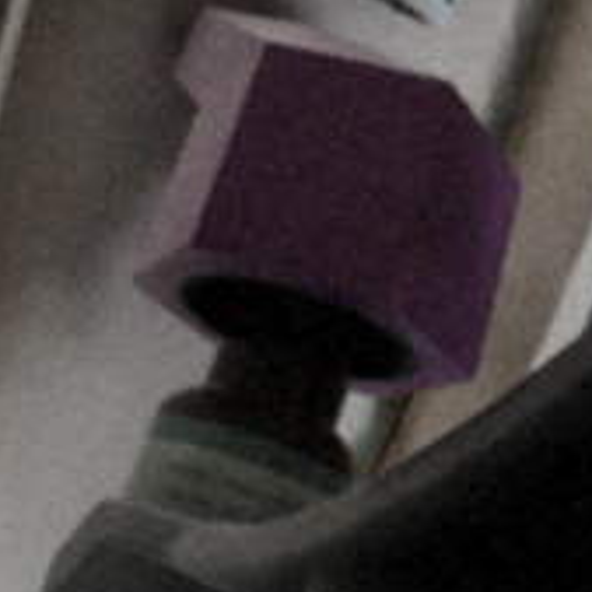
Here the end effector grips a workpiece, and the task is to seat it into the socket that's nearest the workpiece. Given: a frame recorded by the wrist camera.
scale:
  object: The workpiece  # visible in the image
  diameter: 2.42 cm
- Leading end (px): [282, 368]
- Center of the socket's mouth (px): [297, 332]
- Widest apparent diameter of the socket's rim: 230 px
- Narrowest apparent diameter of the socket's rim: 70 px
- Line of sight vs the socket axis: 73°
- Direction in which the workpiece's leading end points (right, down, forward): [0.36, -0.87, 0.34]
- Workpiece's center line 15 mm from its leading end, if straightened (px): [239, 491]
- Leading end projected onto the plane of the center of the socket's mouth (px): [290, 346]

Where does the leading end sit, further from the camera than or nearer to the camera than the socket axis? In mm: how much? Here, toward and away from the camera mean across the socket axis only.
Further, 5.8 mm

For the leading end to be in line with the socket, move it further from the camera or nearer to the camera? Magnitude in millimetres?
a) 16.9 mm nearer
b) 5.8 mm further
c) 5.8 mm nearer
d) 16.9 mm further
c
